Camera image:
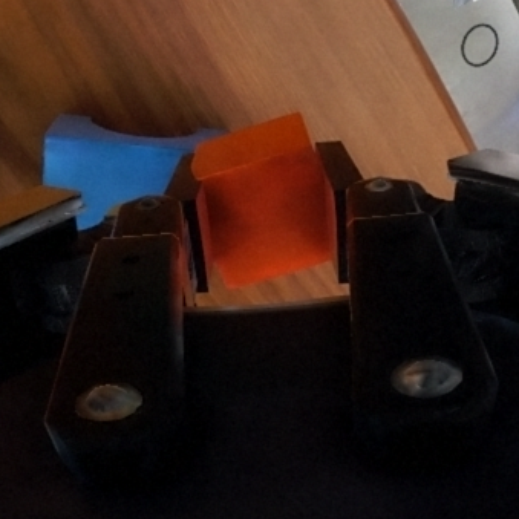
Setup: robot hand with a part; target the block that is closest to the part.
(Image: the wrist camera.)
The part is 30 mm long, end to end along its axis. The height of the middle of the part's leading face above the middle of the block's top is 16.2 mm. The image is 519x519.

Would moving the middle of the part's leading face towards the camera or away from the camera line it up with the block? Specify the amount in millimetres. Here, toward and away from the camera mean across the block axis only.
away, 1.6 mm
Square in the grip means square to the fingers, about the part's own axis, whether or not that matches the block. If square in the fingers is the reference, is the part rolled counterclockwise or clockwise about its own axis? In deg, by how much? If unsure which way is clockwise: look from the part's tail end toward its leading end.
counterclockwise, 13°
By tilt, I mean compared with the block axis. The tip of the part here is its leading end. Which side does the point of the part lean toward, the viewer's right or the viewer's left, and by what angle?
The viewer's right, 11°
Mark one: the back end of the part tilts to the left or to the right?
left
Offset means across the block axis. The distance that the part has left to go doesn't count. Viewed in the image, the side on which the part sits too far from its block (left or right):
Right
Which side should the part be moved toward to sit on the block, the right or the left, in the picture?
left
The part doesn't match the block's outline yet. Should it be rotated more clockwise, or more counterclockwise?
It should be rotated more clockwise.
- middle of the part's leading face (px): (264, 174)
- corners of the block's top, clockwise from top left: (43, 133), (246, 153), (236, 241), (41, 225)
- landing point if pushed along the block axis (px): (253, 157)
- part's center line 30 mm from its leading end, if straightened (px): (293, 217)
